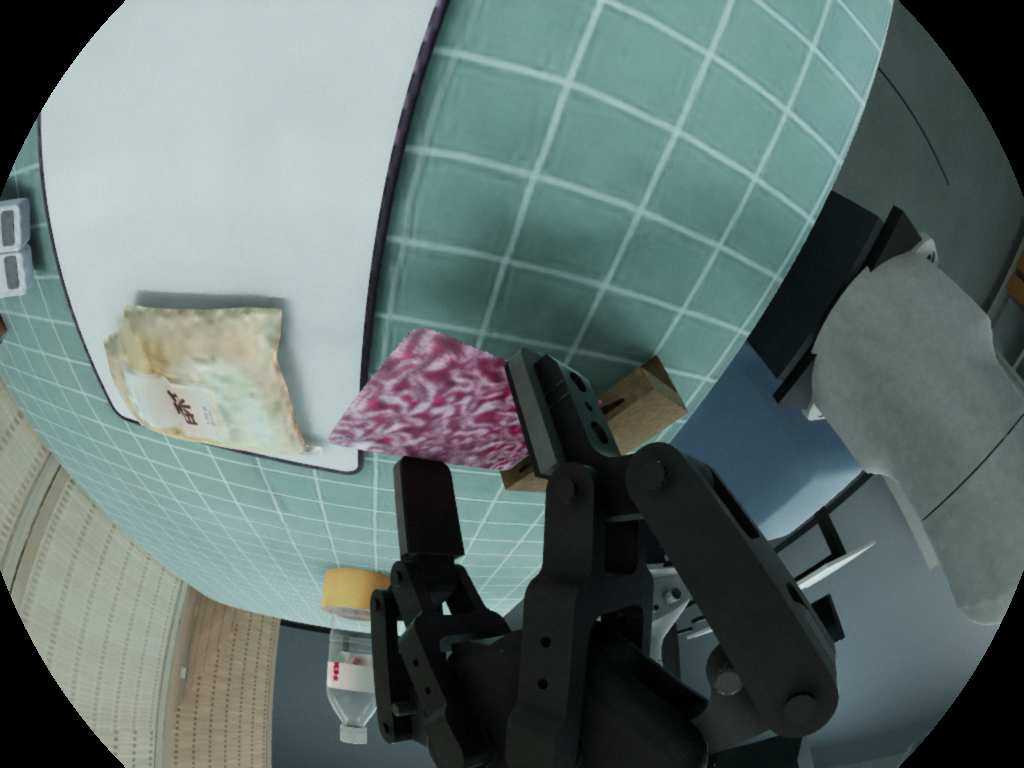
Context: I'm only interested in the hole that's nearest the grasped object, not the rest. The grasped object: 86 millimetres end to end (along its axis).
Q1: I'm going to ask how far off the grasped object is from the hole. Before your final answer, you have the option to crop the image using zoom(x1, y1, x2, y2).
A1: zoom(290, 220, 730, 660)
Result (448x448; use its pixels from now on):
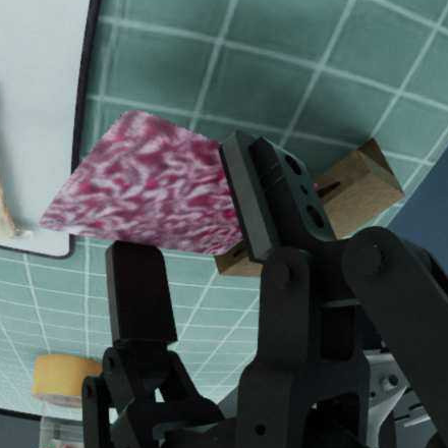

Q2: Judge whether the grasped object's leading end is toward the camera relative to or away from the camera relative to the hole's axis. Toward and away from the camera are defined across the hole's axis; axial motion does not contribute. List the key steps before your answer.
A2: Leading end at (267, 222), hole at (281, 219)
Gap along the axis ≈ 6.2 mm
Pushed straight in, it lands at (275, 225)
Its miss has a component of 3.7 px away from the camera
Scale that way ≈ 1.89 px/mm
Offset = 3.7 / 1.89 = 2.0 mm
Final answer: away

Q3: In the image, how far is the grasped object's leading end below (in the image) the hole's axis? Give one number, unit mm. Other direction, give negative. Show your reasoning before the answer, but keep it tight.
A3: Leading end at (267, 222), hole at (281, 219)
Gap along the axis ≈ 6.2 mm
Pushed straight in, it lands at (275, 225)
Its miss has a component of 7.1 px down in the image
Scale that way ≈ 2.36 px/mm
Offset = 7.1 / 2.36 = 3.0 mm
Final answer: 3.0

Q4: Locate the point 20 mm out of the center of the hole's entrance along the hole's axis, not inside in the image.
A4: (251, 211)

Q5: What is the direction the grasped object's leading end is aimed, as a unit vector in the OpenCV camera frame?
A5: [0.67, 0.24, 0.70]

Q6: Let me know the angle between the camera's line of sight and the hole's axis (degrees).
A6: 36°
